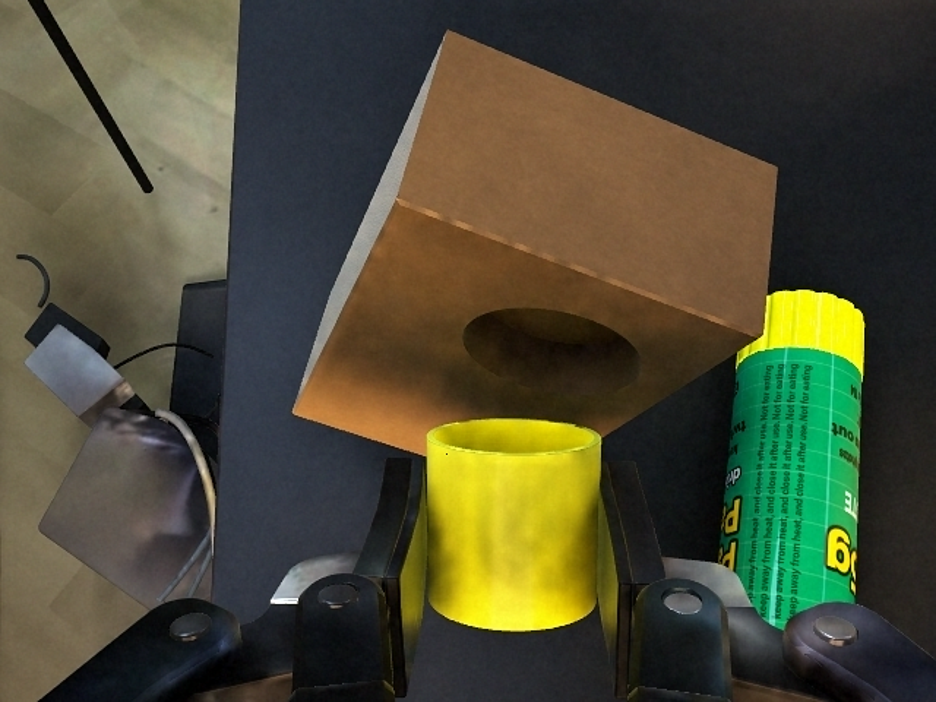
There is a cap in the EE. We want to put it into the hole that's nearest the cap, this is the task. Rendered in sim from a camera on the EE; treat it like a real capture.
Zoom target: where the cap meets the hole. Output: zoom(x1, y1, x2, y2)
zoom(260, 232, 730, 702)
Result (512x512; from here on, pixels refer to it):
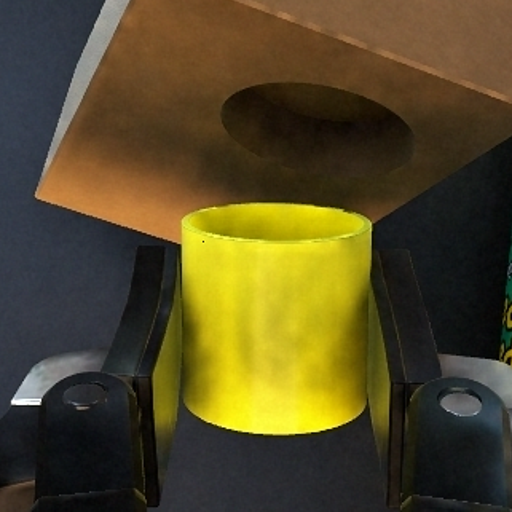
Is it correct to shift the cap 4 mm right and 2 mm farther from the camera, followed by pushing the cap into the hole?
Not yet. Swing the cap's rear end 10.5 degrees left and 33.5 degrees closer to the camera, pivoting on its leading end. Then make that move, and guide it straight in.
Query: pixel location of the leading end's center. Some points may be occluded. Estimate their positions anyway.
[276, 220]
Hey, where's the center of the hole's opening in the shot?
[316, 133]
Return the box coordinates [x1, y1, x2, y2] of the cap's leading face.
[181, 202, 372, 242]
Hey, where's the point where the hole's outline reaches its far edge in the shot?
[308, 172]
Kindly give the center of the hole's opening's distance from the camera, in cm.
17.1 cm
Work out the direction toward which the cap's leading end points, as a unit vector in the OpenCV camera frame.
[0.00, -0.99, -0.12]
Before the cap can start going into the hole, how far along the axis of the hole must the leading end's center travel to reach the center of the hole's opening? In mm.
17 mm
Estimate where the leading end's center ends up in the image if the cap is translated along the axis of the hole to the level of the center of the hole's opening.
[296, 124]
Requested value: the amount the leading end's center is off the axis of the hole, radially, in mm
4 mm
